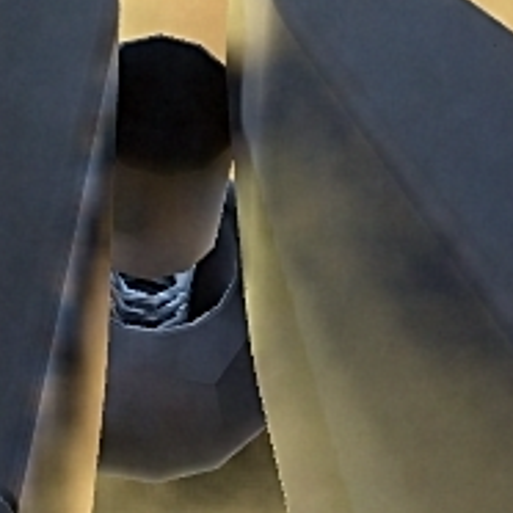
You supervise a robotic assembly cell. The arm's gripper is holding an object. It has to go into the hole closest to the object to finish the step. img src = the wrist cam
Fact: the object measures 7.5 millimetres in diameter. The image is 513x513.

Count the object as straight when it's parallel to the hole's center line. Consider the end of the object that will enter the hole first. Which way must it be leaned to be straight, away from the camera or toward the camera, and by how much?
Toward the camera, 4°

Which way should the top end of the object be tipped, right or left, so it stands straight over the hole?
It should be tipped left.

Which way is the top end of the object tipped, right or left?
It's tipped right.
